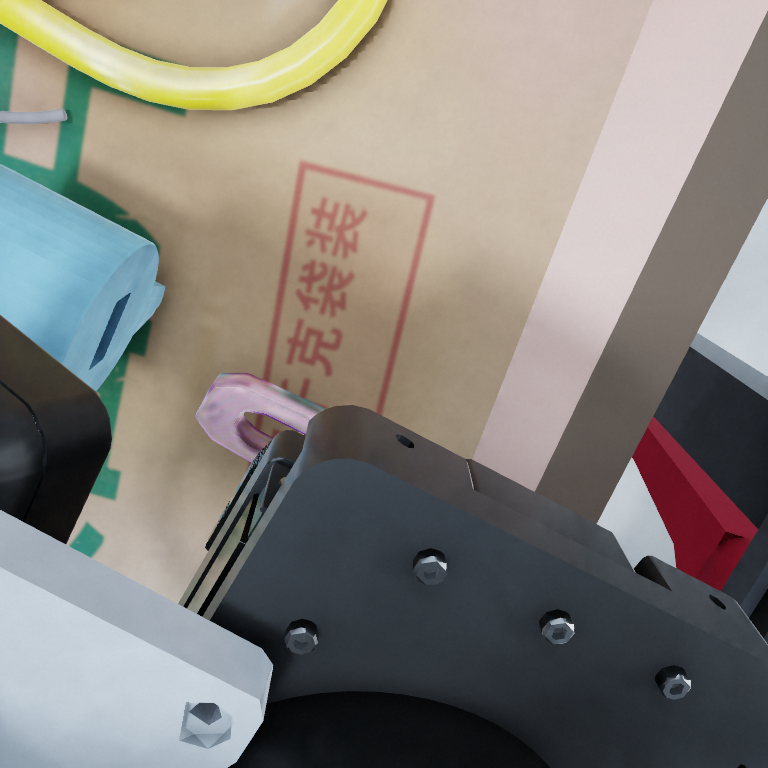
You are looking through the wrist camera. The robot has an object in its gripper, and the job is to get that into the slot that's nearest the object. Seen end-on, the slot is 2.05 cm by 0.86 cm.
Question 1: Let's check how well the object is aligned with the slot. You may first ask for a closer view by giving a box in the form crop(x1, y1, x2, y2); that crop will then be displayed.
crop(50, 180, 390, 520)
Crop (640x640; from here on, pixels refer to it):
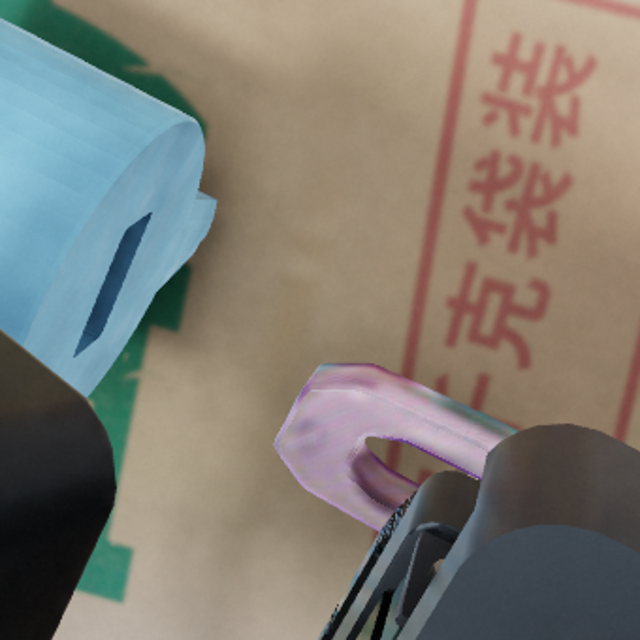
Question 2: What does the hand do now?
Tilt the object's back end 2° towards the camera, pivoting on its leading end. Shift the object 0.003 m up in the image and 0.001 m away from the camera. Then slide it straight in.
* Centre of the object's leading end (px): x=295, y=403
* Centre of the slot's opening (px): x=112, y=284
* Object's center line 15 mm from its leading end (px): x=396, y=456
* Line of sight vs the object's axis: 87°
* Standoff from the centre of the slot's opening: 0.028 m
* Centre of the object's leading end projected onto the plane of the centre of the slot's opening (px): x=99, y=306
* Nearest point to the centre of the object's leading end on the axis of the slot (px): x=307, y=382
